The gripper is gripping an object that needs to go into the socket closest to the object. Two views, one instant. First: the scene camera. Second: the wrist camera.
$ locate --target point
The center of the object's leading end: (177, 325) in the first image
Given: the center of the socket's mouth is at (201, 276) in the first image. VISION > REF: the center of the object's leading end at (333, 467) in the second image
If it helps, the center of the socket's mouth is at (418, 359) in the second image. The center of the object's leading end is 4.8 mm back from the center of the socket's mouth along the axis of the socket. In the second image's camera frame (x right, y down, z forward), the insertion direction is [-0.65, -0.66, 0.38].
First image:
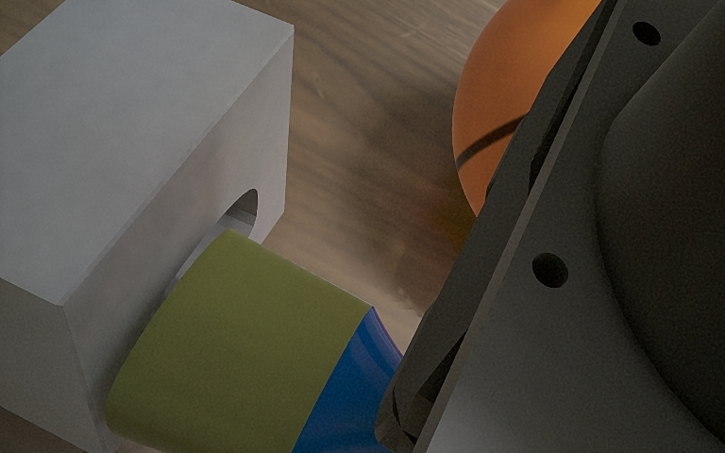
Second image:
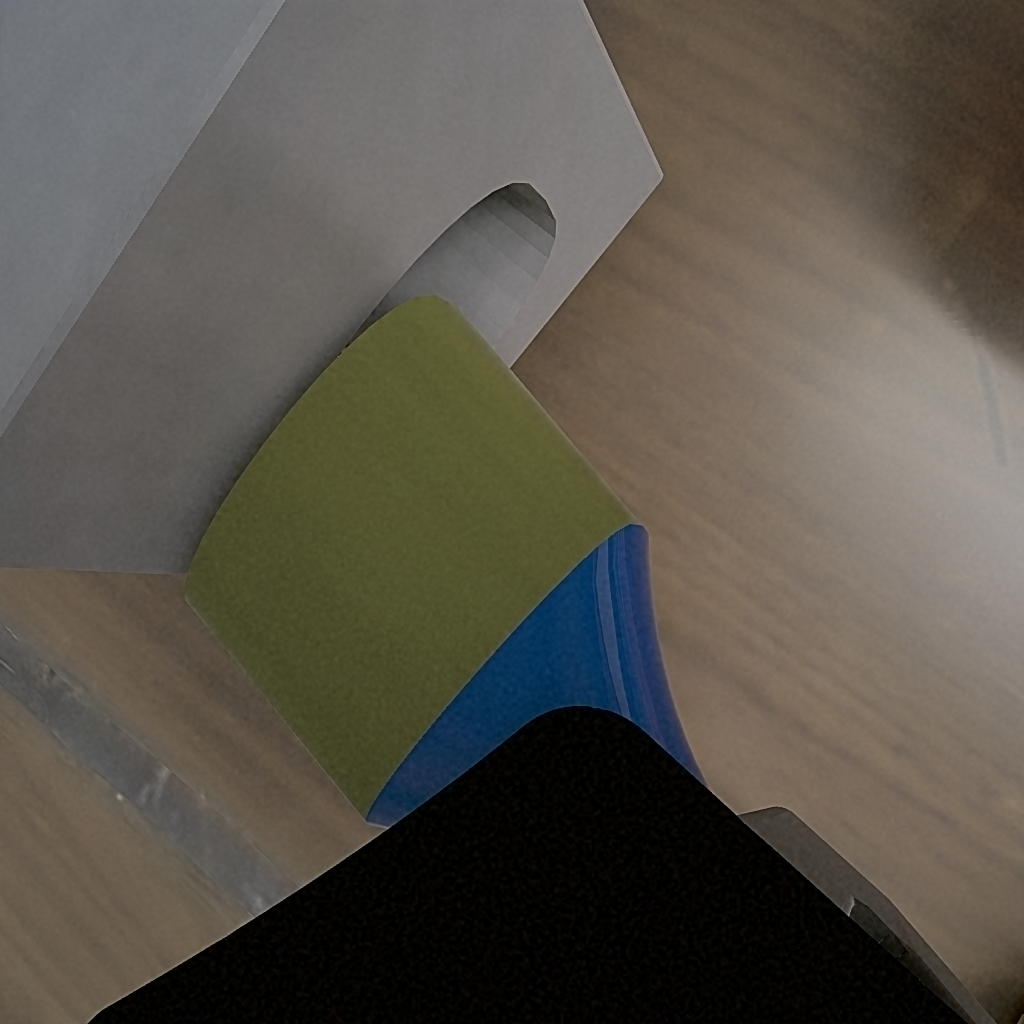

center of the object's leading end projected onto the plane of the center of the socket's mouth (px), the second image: (314, 445)
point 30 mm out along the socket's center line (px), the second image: (562, 497)
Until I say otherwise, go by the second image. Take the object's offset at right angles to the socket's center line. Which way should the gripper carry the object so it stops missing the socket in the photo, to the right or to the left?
It should carry it to the right.
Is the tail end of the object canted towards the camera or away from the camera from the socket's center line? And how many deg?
towards, 3°
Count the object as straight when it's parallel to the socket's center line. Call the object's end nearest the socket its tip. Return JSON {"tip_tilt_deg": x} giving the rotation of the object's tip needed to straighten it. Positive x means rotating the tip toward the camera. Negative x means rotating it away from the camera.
{"tip_tilt_deg": 3}
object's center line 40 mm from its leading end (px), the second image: (528, 683)
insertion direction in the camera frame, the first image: [-0.90, -0.40, 0.18]
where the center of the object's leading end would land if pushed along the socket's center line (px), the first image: (158, 316)
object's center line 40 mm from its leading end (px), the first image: (340, 396)
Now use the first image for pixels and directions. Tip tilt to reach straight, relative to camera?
2° toward the camera.
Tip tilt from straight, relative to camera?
2° away from the camera.
